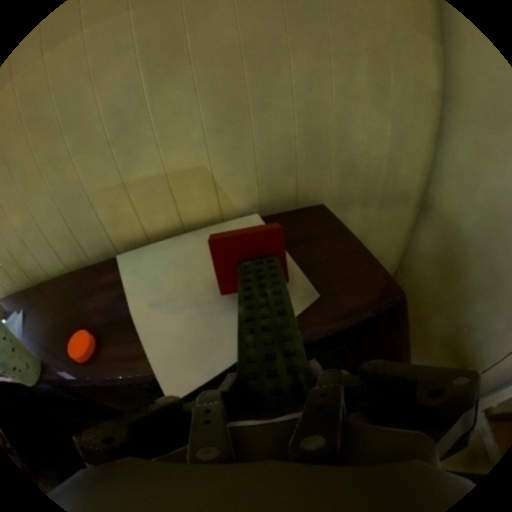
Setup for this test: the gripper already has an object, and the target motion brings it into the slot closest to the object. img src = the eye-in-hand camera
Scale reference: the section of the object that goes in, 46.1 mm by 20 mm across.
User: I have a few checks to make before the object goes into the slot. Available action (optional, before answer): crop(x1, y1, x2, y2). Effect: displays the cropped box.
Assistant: crop(130, 190, 340, 400)
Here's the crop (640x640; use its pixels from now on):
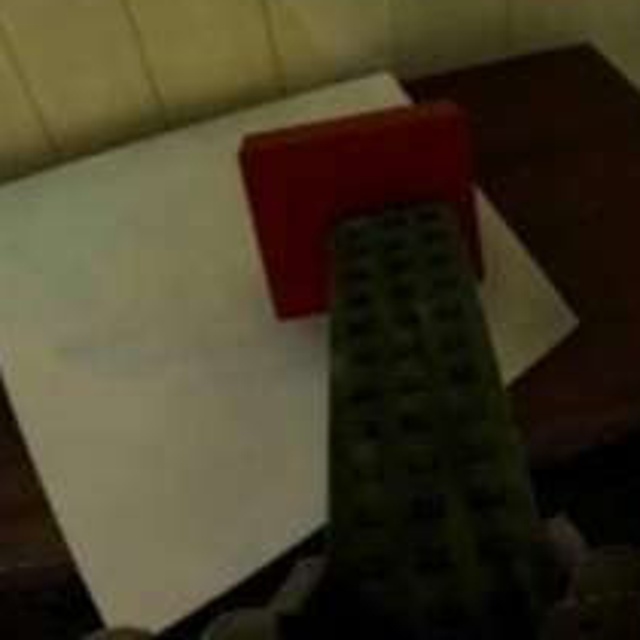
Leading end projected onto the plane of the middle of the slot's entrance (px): (391, 218)
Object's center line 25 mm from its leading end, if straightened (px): (404, 254)
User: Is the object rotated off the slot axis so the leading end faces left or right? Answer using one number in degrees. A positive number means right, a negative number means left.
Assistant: 6
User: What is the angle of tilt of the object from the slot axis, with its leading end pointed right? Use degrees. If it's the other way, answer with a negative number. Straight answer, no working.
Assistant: 6
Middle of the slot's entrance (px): (395, 232)
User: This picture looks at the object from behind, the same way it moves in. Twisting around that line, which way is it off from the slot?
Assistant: Counterclockwise.
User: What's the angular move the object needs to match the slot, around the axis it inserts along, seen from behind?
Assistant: 3 degrees clockwise
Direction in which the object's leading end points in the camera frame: [-0.05, -0.50, 0.86]
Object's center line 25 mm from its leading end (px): (400, 268)
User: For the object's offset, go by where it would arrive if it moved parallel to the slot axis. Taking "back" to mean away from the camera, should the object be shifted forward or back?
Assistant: back
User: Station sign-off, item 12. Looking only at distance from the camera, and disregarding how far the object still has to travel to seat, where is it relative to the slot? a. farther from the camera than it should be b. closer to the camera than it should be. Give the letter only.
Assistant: b
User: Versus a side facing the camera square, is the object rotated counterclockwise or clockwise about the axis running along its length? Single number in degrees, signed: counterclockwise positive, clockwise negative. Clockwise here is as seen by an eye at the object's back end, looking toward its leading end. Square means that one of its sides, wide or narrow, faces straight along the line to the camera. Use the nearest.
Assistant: 5
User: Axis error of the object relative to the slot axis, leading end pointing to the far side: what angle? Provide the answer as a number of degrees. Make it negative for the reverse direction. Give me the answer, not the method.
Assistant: -11
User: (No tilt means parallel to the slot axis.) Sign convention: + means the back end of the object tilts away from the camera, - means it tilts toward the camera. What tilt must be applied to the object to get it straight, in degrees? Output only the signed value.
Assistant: -11
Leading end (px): (395, 228)
